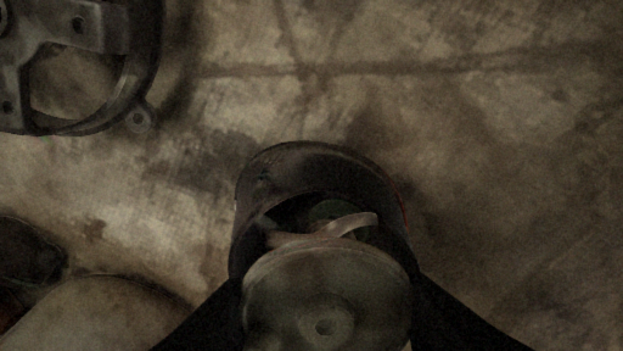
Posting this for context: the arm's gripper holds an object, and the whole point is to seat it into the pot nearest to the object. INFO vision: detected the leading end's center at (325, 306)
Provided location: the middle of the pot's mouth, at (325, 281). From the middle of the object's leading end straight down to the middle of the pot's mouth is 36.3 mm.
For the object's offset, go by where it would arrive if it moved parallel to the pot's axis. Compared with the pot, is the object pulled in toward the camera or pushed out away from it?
Pulled in

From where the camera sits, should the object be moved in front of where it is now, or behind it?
behind

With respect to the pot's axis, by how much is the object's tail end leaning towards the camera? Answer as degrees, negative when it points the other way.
6.1

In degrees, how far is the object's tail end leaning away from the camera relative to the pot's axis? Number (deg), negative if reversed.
-6.1

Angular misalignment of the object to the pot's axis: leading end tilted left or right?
Left

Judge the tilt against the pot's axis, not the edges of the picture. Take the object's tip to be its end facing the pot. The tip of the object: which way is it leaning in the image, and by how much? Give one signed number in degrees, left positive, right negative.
12.5°
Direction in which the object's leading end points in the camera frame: [-0.03, -0.41, 0.91]
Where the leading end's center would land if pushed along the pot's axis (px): (345, 226)
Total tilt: 13.9 degrees
